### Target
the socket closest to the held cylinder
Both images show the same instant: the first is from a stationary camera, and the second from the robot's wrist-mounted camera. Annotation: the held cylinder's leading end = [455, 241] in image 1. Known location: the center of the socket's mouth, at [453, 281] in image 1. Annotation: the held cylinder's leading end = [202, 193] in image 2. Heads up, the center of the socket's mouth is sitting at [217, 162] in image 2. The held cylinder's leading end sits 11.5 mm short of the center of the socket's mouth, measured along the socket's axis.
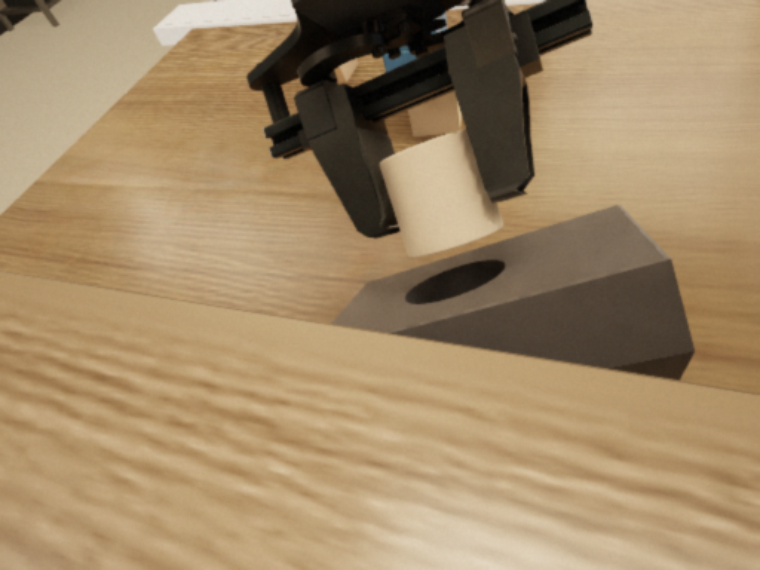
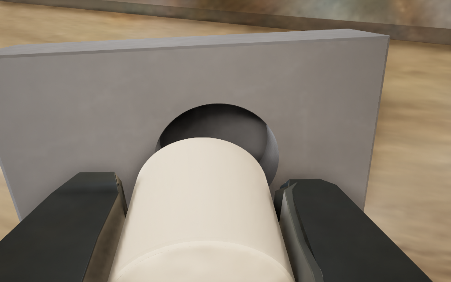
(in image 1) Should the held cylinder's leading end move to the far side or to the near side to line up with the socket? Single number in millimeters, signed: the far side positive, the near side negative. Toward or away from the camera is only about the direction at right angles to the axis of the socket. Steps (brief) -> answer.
Image 1: leading end at [455, 241], socket at [453, 281]
Image 2: leading end at [202, 193], socket at [217, 162]
Let g be the gap along the axis, d the offset away from image 1's camera, and s the offset to the right in image 1
s ≈ 4.6 mm
In image 1 it looks 11.4 mm out along the axis: 0.96 g + 0.27 d = 11.4
In image 2 it looks 6.6 mm out along the axis: 0.45 g + 0.88 d + 0.13 s = 6.6
Solving: g = 11.6 mm, d = 0.9 mm
Answer: -0.9

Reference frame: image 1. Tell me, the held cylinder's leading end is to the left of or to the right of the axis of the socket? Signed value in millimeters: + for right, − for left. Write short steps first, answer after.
Leading end at [455, 241], socket at [453, 281]
Gap along the axis ≈ 11.5 mm
Pushed straight in, it lands at [467, 275]
Its miss has a component of 14.9 px right
Scale that way ≈ 3.22 px/mm
Offset = 14.9 / 3.22 = 4.6 mm
Answer: 4.6

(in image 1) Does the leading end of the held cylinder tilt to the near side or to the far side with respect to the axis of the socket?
near side

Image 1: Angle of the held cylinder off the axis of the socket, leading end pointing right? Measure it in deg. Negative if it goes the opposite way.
-2

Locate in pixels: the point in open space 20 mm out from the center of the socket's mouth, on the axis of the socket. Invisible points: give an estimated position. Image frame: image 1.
[432, 221]

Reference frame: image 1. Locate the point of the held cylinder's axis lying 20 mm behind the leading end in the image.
[435, 179]

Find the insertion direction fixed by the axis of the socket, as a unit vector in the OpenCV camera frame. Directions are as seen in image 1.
[0.37, 0.90, 0.22]

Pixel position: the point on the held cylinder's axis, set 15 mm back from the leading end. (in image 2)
[202, 240]

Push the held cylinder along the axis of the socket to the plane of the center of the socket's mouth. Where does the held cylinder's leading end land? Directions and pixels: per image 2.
[201, 170]

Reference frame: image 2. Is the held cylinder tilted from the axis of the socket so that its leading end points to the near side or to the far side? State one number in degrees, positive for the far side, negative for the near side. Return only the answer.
-5

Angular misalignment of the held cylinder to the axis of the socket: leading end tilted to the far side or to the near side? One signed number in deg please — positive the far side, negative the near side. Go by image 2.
-5
